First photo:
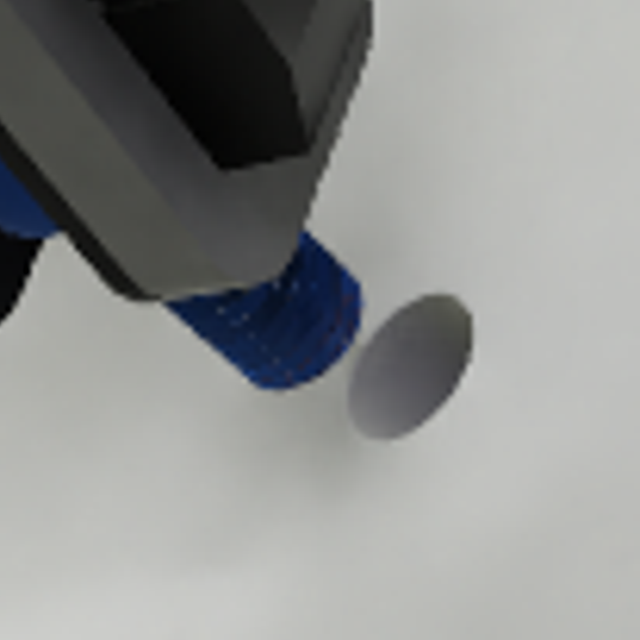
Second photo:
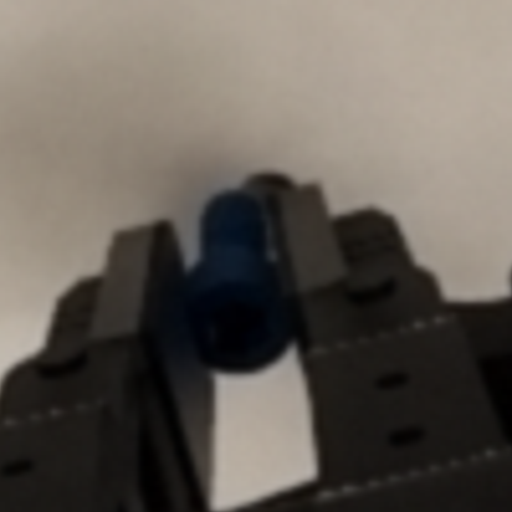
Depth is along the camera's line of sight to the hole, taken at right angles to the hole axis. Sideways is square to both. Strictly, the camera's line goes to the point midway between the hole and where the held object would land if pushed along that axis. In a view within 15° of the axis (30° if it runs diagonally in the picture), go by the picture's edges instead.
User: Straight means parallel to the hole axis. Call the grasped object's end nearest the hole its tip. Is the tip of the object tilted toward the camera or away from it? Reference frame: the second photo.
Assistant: away
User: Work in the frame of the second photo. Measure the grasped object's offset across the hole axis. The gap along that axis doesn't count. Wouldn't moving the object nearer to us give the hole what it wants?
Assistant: Yes
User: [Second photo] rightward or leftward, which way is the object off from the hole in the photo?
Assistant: leftward
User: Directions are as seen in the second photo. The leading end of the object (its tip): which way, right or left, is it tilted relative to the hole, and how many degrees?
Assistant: Left, 6.7°
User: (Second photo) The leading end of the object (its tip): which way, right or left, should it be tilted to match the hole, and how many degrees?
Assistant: Right, 6.7°
